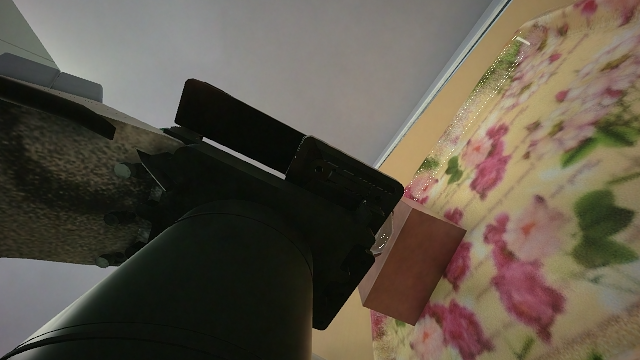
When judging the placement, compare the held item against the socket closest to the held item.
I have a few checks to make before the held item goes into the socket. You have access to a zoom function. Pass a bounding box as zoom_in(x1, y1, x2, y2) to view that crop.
zoom_in(320, 180, 440, 300)
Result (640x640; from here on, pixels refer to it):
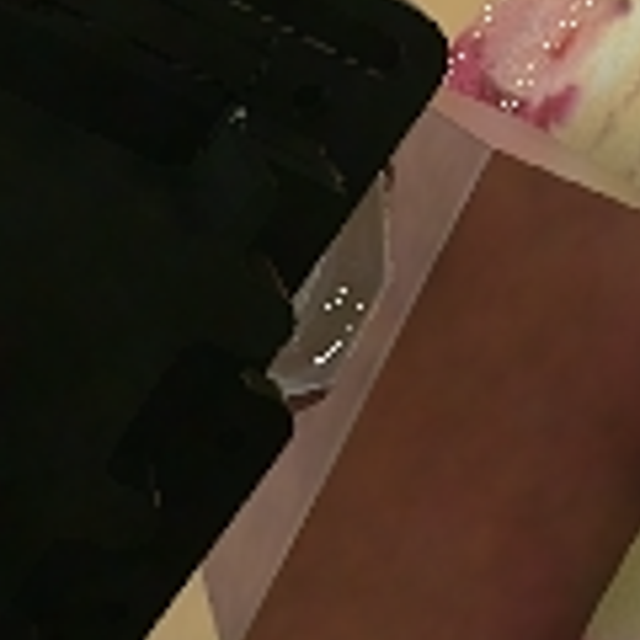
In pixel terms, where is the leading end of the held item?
(294, 264)
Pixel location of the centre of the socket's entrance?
(309, 274)
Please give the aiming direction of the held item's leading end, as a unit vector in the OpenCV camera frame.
[0.87, 0.38, 0.33]
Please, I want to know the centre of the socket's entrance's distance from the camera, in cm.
21.4 cm
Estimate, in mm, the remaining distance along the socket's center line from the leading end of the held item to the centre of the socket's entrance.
6.4 mm
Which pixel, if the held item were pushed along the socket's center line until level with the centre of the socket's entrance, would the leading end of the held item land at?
(328, 277)
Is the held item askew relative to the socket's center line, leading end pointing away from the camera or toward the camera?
away
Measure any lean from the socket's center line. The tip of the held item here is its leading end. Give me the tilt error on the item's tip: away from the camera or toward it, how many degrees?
Away from the camera, 16°
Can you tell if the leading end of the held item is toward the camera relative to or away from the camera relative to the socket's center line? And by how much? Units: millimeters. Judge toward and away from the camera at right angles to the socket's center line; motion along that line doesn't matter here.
Unclear from this view: somewhere between 11.0 mm toward and 0.0 mm. A closer look or another angle would help.
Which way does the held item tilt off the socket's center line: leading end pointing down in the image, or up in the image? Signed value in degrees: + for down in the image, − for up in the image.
-1
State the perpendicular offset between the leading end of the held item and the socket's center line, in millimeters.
8.0
